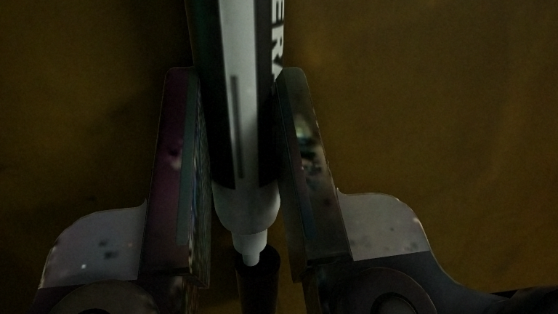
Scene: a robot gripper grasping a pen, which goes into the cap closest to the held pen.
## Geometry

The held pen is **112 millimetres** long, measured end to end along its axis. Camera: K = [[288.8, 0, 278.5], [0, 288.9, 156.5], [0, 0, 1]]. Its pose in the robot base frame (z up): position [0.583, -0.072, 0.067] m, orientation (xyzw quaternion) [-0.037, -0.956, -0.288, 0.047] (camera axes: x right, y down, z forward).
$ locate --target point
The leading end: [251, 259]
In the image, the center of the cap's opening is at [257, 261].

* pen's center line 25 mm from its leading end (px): [247, 199]
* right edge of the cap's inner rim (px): [276, 259]
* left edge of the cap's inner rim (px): [238, 262]
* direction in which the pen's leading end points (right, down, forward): [-0.02, 0.83, 0.56]
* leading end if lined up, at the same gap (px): [257, 259]
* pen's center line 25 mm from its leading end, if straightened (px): [248, 198]
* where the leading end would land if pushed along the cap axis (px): [251, 261]

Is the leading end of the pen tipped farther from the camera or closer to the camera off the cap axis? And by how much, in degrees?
1 deg farther

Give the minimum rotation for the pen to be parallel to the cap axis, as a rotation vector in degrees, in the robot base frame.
[1, 0, -1]

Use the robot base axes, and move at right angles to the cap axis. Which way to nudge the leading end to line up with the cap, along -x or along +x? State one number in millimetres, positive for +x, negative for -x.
-2.0
